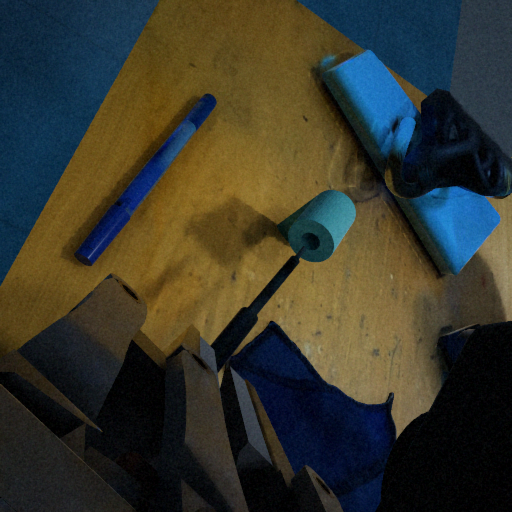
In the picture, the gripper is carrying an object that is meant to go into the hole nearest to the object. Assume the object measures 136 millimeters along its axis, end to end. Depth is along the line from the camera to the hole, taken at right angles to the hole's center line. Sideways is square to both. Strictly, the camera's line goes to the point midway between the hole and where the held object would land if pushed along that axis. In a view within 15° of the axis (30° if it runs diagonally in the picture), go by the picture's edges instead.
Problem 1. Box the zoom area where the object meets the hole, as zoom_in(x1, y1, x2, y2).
zoom_in(250, 220, 350, 320)
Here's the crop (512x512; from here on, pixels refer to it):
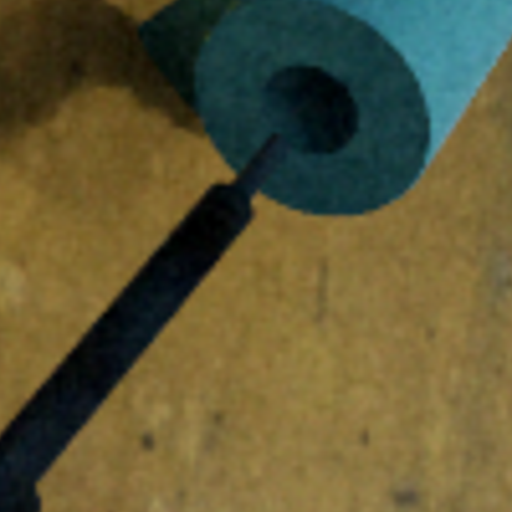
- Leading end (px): [279, 144]
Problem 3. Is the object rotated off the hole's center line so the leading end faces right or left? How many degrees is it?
Right, 1.0°
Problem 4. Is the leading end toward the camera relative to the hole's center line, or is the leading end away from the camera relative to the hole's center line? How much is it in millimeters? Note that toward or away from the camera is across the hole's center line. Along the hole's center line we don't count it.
Away, 0.2 mm
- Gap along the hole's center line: 6.5 mm
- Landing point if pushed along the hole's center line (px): [306, 109]
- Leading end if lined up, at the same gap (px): [283, 145]
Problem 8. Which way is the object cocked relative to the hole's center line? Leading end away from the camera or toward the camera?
Toward
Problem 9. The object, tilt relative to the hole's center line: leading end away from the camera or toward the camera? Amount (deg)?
Toward, 8.7°
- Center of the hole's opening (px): [309, 109]
